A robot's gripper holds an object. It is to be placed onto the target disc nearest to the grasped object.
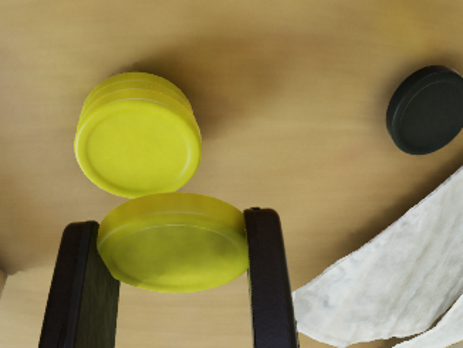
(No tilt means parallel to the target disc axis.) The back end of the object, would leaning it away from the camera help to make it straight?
No

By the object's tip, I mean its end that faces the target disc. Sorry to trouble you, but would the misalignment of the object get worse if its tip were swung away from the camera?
No

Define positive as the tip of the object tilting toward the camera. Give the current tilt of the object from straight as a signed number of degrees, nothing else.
7

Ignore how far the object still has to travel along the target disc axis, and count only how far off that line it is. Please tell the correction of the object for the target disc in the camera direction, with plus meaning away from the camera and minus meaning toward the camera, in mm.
-2.3 mm

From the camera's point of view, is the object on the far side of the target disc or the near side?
The far side

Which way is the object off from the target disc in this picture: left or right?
right
